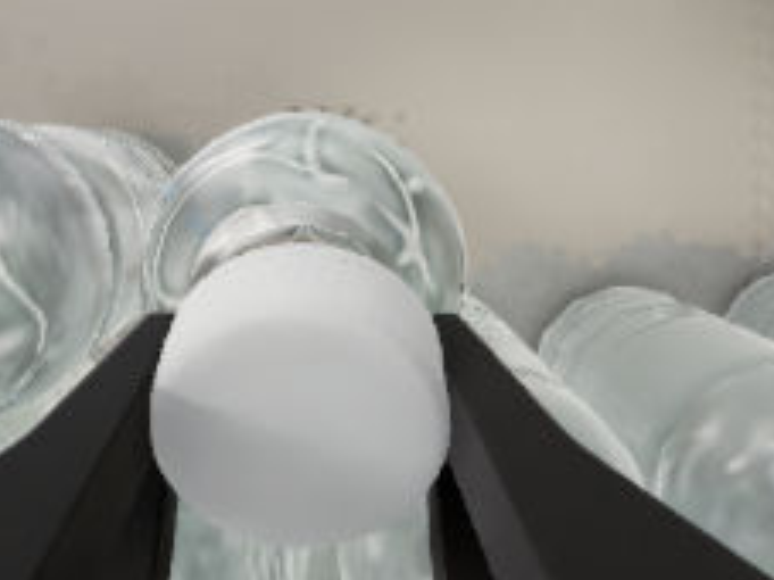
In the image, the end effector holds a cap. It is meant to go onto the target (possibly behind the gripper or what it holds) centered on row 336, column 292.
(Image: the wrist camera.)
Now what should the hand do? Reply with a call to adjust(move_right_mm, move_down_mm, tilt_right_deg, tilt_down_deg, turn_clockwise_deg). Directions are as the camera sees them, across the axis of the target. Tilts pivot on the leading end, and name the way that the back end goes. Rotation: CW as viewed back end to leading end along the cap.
adjust(-1.8, -0.5, 1, -20, 0)

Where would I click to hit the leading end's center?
(304, 364)

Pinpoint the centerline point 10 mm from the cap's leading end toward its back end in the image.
(299, 417)

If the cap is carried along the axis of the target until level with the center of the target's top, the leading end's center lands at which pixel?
(307, 340)

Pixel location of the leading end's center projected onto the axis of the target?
(287, 359)
